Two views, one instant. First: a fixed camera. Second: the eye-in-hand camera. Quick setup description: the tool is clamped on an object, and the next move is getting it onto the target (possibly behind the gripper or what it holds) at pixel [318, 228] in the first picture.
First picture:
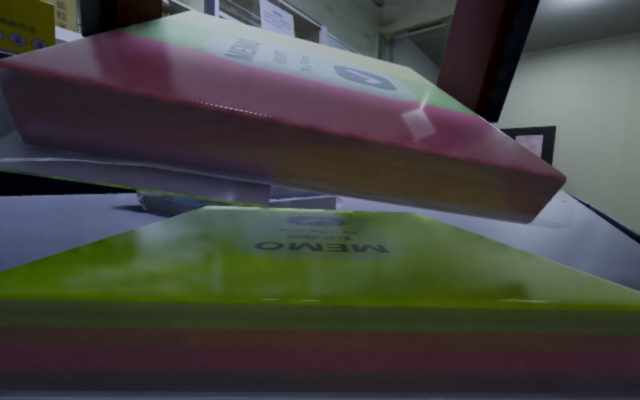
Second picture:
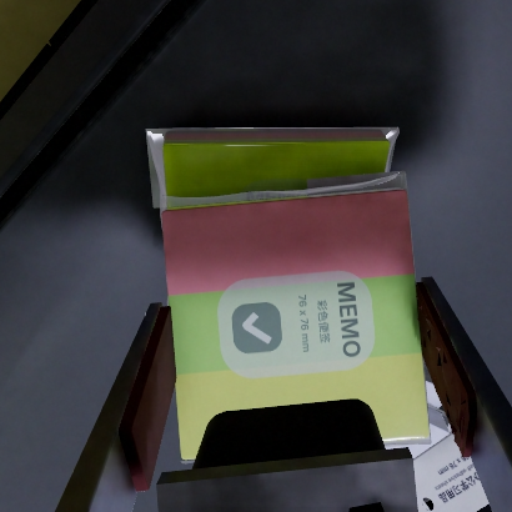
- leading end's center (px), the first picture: (305, 106)
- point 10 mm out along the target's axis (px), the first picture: (319, 185)
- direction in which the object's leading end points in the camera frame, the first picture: [-0.24, 0.79, 0.56]
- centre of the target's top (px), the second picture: (276, 233)
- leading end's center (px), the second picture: (297, 315)
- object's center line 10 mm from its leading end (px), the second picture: (297, 326)
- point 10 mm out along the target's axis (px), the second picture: (279, 251)
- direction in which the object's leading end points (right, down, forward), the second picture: [0.00, 0.02, 1.00]
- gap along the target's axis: 30.0 mm
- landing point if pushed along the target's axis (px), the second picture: (285, 254)
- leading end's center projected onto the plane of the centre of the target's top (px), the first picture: (301, 221)
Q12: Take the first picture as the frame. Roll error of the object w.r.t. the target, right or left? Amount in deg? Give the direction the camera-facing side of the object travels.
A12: right, 7 deg
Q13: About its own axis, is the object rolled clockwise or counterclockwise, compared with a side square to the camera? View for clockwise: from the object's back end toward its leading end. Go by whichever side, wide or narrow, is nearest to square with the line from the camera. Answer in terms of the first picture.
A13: counterclockwise
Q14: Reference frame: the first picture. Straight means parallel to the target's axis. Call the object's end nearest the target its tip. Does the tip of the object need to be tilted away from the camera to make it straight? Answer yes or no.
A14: no
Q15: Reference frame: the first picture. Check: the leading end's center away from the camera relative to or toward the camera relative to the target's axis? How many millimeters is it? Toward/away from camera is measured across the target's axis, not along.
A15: away, 10.4 mm
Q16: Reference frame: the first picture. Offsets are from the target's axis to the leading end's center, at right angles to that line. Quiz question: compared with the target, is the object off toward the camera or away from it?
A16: Away from it
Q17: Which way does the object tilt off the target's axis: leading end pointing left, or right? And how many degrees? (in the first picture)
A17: left, 11 deg
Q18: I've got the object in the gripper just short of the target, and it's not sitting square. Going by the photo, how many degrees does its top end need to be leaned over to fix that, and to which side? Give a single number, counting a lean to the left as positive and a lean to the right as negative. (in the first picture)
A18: 11°
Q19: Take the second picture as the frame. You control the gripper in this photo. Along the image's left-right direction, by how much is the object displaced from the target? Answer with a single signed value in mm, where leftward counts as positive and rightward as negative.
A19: -1.8 mm
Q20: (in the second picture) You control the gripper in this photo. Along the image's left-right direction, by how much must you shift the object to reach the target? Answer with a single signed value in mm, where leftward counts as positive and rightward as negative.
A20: +1.8 mm
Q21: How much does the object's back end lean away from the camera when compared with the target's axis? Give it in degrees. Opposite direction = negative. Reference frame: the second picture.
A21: -32
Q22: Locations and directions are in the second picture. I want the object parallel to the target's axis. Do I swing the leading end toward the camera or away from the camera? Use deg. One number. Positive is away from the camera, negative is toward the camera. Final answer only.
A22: -32
